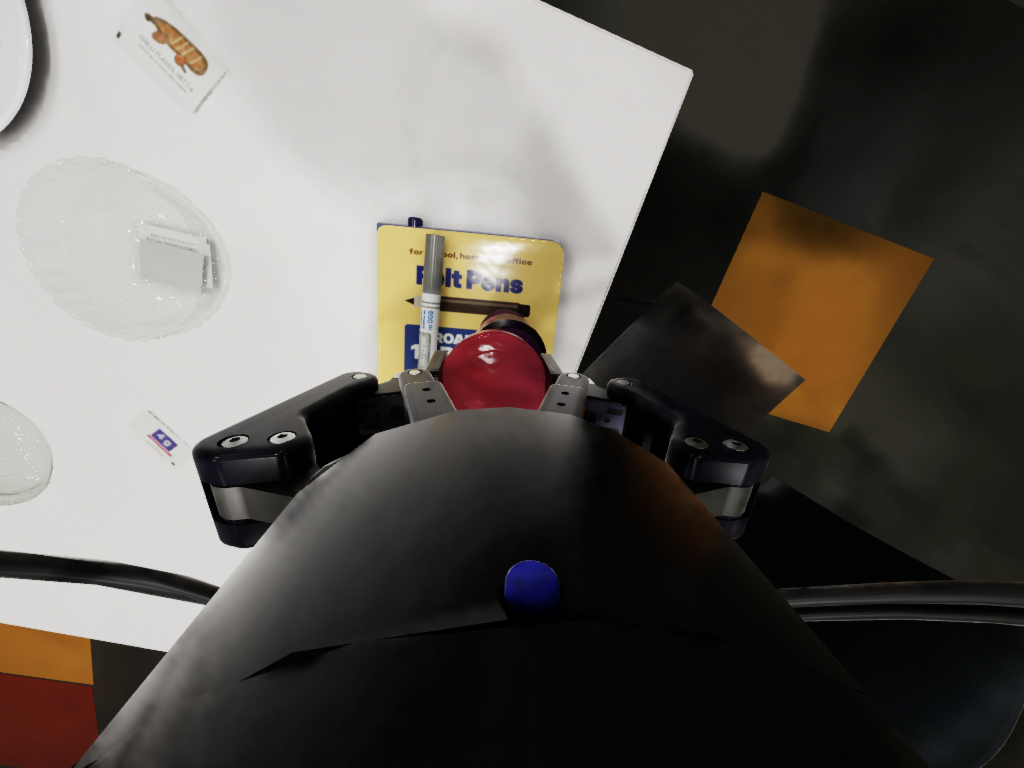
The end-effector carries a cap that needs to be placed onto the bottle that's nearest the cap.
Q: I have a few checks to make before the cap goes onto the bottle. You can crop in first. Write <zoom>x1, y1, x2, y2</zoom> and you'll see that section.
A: <zoom>400, 280, 550, 430</zoom>
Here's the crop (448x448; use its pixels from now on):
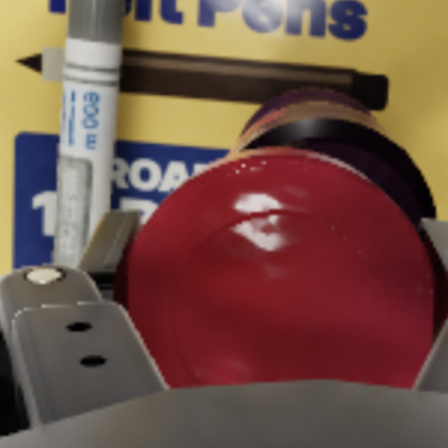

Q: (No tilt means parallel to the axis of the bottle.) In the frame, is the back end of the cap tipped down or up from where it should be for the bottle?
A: up

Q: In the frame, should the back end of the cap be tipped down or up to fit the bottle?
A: down

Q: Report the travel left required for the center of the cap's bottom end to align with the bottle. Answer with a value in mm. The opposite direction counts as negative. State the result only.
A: -8.8

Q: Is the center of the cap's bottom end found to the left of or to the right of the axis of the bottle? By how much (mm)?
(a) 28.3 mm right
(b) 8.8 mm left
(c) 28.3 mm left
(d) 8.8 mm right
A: b
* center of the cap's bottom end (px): (278, 293)
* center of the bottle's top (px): (324, 247)
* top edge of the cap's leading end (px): (276, 147)
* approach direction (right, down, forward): [-0.04, -0.28, 0.96]
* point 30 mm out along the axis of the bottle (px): (329, 286)
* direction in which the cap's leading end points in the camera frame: [-0.06, -0.20, 0.98]
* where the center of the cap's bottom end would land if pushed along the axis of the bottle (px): (280, 250)
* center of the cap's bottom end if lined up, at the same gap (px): (330, 290)
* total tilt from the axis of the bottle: 5 degrees
